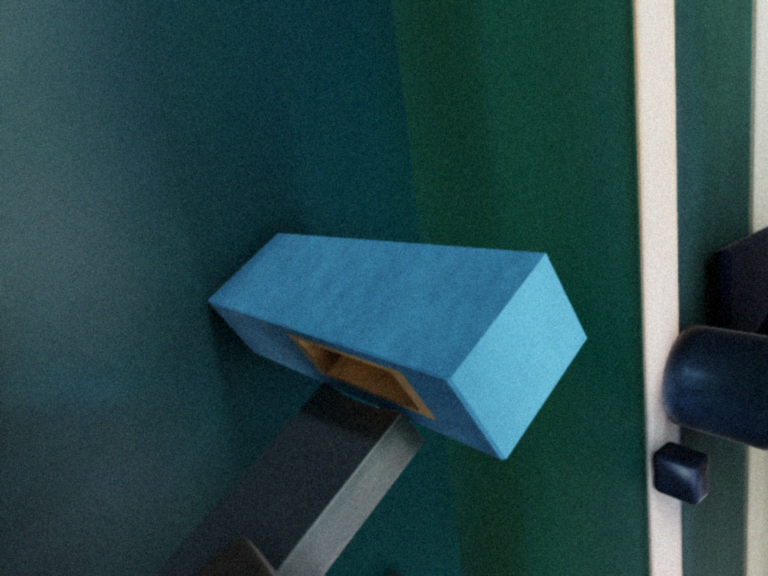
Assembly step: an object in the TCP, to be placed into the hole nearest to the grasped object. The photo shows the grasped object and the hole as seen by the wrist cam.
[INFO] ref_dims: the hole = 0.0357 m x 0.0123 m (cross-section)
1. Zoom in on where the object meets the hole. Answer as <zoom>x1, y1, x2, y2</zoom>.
<zoom>260, 240, 540, 520</zoom>
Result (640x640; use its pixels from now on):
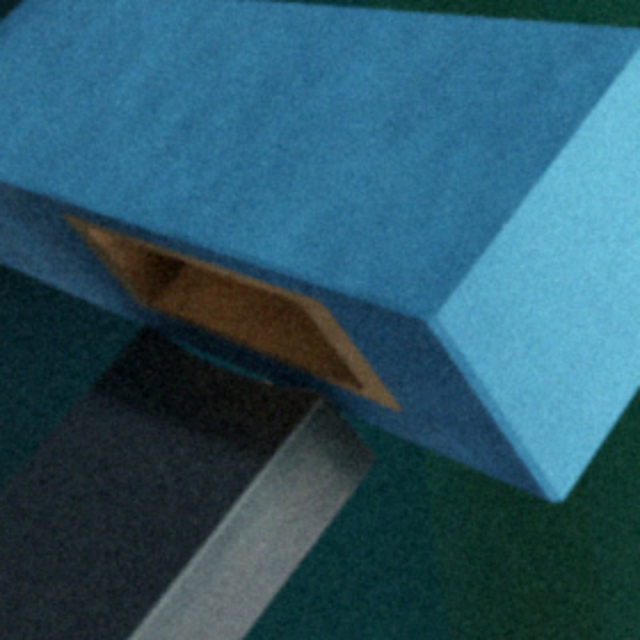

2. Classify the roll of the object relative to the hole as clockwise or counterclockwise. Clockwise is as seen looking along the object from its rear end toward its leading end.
counterclockwise

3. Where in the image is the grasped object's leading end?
(254, 384)

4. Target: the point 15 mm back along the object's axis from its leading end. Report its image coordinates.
(158, 500)

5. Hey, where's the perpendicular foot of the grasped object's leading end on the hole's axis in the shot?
(207, 311)

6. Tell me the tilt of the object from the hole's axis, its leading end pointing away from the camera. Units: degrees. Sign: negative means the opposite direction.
-1

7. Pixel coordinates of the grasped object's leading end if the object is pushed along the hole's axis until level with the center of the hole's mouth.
(261, 375)

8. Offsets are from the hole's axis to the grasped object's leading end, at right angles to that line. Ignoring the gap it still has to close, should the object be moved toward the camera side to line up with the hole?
Yes

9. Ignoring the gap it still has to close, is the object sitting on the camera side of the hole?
No

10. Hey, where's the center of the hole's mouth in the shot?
(214, 302)

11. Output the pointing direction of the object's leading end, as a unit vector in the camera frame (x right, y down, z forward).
[0.62, -0.69, 0.37]

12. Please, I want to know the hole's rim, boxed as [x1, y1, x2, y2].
[86, 227, 366, 391]

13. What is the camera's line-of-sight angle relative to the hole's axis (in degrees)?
75°

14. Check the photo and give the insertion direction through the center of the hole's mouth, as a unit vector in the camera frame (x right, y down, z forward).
[0.61, -0.69, 0.39]

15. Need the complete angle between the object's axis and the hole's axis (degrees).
1°
